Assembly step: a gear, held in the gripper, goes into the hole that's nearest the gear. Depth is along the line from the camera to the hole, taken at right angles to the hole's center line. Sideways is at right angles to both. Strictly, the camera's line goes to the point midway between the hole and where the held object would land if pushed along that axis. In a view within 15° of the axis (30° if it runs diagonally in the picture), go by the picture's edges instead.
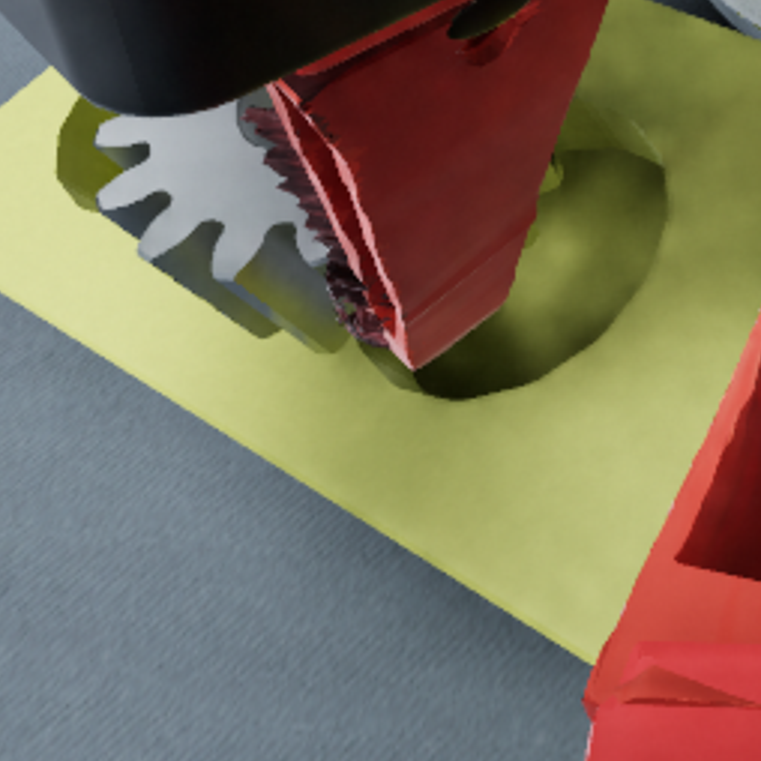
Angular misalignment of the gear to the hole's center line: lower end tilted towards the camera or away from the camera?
away

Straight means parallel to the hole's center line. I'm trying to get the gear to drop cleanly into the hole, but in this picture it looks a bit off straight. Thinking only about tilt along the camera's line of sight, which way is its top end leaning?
Toward the camera

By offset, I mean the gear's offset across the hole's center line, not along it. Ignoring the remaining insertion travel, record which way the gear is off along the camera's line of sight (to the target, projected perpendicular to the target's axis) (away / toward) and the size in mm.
Away, 11 mm
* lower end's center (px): (395, 187)
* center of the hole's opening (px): (513, 234)
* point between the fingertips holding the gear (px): (341, 177)
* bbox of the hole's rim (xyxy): [350, 100, 666, 400]
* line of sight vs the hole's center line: 36°

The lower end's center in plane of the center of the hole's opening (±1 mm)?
no
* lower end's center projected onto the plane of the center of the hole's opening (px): (435, 222)
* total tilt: 9°
